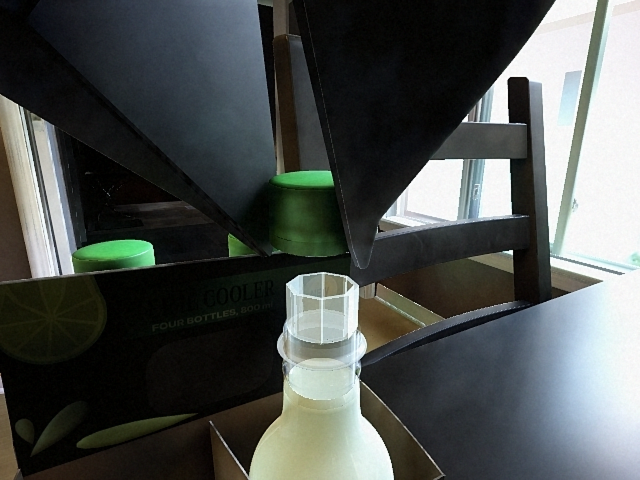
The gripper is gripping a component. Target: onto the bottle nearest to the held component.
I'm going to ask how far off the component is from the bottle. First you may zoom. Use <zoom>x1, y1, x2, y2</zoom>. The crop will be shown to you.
<zoom>200, 120, 410, 330</zoom>
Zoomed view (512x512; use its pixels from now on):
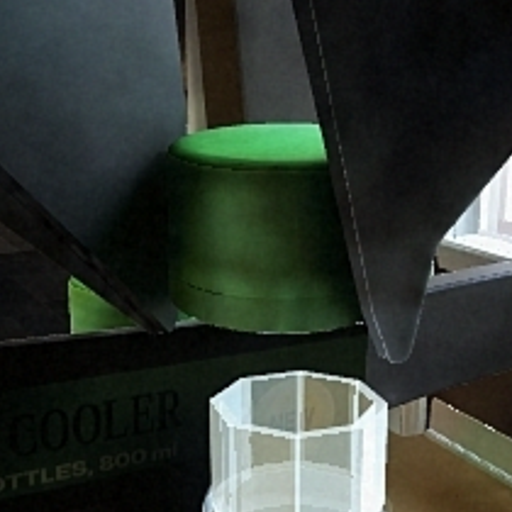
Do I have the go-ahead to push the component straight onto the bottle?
No. Tilt the component's tail end 5.2° away from the viewer, pivoting on its leading end. Shift the component 1 mm to the right. Then guide it straight on.
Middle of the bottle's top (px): [297, 401]
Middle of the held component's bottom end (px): [285, 289]
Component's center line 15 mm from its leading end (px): [284, 156]
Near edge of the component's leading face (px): [284, 334]
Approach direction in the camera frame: [0.00, 0.96, 0.26]
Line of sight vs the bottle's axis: 67.7°
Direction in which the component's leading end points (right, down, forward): [0.00, 0.94, 0.35]
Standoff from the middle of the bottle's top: 14 mm
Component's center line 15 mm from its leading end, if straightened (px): [285, 154]
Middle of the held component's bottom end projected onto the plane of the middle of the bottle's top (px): [285, 403]
